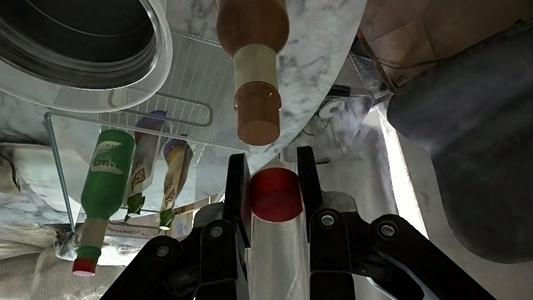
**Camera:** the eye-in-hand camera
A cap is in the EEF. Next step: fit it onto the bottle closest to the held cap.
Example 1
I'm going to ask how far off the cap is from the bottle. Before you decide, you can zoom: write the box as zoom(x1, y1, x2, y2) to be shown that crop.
zoom(190, 90, 340, 240)
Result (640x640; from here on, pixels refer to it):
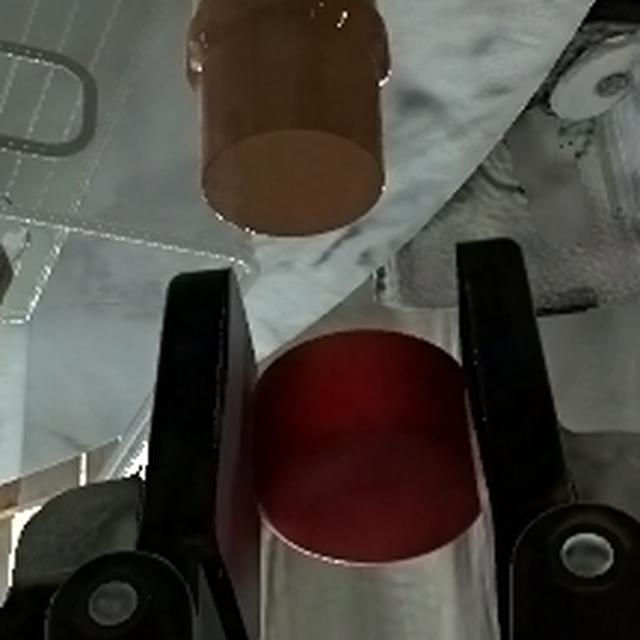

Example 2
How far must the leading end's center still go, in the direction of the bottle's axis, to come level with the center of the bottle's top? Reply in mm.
31 mm

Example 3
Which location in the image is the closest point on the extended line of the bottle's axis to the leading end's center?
(298, 419)

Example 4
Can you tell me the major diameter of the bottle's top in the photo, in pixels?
185 px

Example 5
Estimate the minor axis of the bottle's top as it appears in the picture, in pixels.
109 px

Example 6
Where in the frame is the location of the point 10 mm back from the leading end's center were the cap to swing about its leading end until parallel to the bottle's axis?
(367, 492)

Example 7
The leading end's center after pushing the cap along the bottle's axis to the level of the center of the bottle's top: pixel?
(350, 172)

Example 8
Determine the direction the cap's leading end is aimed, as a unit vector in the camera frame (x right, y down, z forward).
[-0.01, -0.71, 0.70]

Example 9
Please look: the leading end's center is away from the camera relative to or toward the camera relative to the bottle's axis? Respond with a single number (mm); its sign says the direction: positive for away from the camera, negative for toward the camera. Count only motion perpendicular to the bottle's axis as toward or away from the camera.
-2

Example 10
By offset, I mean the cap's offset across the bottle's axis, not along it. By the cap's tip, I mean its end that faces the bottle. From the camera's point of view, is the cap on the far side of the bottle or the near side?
The near side

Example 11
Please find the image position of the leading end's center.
(363, 406)

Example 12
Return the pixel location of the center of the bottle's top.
(292, 186)

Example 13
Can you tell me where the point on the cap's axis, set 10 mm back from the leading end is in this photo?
(365, 482)

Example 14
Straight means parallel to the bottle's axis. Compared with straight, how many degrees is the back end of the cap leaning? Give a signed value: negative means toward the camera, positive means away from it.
-12°

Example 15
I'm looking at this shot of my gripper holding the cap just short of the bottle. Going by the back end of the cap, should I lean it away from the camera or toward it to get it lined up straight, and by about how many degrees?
Away from the camera, 12°
